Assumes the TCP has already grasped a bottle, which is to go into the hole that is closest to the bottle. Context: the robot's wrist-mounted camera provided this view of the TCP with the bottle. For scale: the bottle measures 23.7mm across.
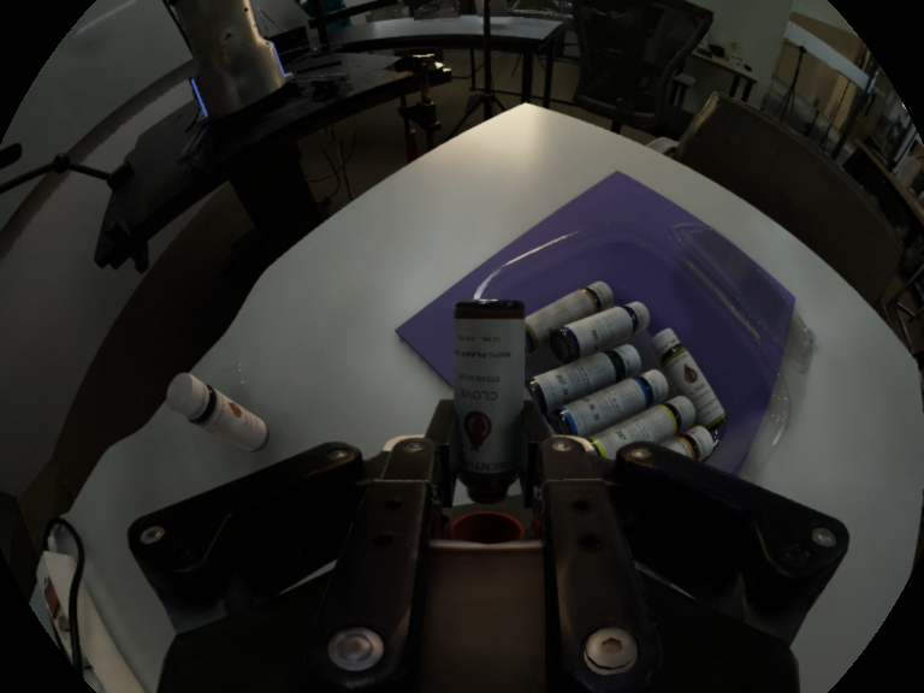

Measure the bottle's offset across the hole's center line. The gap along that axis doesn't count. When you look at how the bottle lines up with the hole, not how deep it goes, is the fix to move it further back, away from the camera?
No
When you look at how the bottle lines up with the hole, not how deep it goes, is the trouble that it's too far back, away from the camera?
Yes
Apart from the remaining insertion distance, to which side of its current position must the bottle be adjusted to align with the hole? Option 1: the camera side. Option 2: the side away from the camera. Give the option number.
1
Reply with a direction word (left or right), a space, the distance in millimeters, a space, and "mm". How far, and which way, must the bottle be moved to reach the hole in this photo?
right 0.8 mm
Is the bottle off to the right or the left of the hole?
It's off to the left.
